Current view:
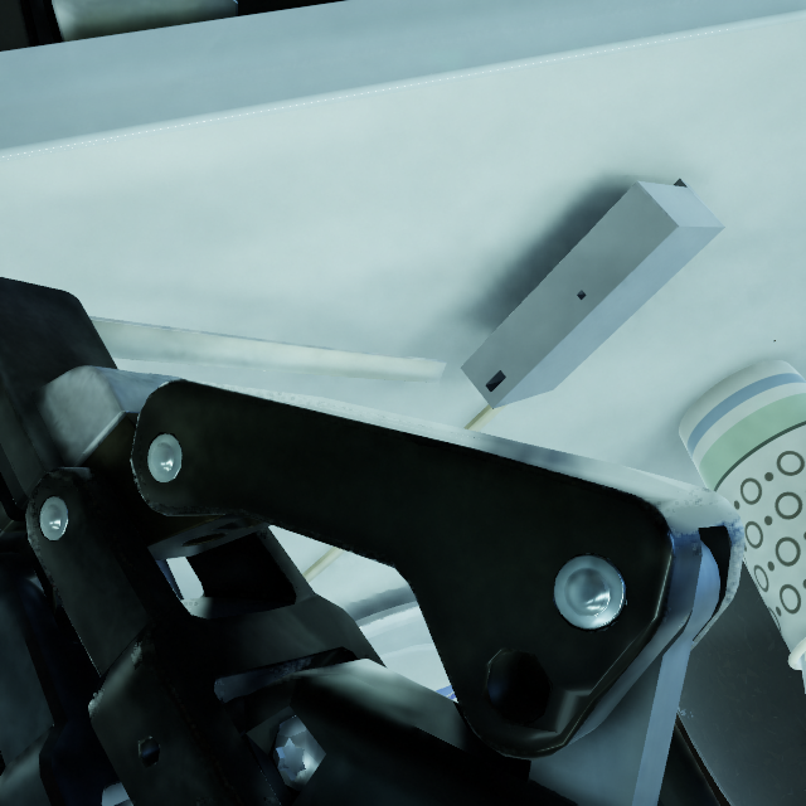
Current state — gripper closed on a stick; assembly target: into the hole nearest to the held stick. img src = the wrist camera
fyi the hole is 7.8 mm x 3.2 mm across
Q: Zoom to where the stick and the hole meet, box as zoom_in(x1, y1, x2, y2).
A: zoom_in(370, 250, 570, 450)
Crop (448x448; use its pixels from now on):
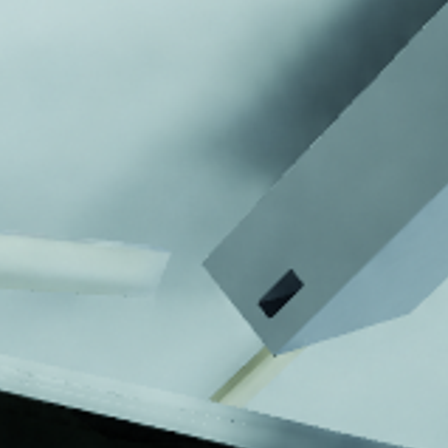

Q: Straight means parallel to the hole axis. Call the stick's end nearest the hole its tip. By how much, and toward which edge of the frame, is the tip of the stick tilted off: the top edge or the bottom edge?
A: 9° toward the bottom edge

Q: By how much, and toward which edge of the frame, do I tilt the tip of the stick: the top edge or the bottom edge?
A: 9° toward the top edge

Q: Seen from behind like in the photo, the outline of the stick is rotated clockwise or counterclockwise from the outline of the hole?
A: counterclockwise

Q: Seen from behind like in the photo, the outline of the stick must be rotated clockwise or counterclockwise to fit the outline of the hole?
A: clockwise

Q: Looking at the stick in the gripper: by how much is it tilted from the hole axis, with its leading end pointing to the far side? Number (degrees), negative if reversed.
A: 7

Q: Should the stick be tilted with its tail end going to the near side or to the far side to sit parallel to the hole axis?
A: far side

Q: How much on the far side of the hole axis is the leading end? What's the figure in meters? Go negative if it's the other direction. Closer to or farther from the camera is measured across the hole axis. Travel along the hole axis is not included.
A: -0.0022

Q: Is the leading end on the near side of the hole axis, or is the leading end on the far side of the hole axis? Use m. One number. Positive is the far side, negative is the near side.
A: -0.0022
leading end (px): (155, 272)
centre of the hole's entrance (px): (280, 294)
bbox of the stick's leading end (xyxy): [138, 245, 171, 298]
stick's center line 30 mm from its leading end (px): (36, 258)
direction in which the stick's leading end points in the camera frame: [0.50, 0.02, 0.87]
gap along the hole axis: 0.0333 m
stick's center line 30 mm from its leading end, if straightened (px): (16, 303)
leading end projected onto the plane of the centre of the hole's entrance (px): (281, 243)
